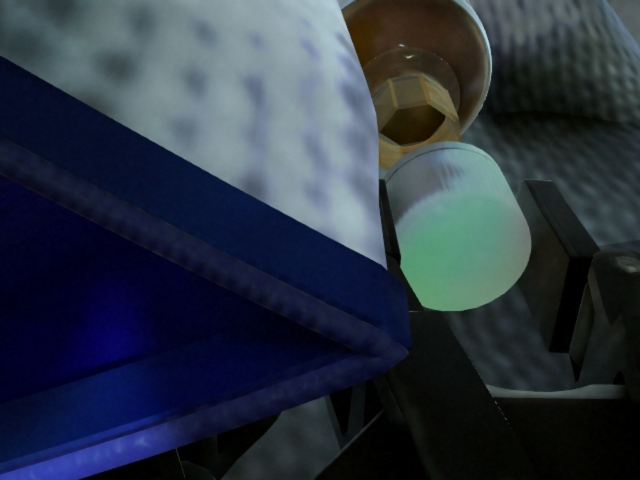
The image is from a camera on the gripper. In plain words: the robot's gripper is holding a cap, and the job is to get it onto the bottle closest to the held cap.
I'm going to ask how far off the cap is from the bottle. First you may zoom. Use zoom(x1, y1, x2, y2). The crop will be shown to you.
zoom(260, 20, 540, 300)
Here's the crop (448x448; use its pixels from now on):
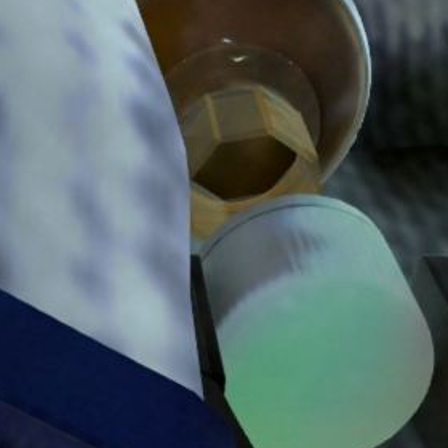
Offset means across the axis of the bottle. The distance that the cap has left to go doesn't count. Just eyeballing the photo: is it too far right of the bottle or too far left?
It's too far right.
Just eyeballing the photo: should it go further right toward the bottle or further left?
It should go further left.
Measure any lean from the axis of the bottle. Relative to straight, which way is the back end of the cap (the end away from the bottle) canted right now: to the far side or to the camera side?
Far side
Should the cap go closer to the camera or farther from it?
Farther
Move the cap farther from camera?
Yes
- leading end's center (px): (288, 286)
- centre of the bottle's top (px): (251, 195)
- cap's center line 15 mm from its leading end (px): (302, 345)
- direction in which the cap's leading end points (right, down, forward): [0.00, -0.58, 0.82]
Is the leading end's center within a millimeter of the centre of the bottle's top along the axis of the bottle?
no
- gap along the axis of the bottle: 0.038 m
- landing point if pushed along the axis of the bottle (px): (259, 181)
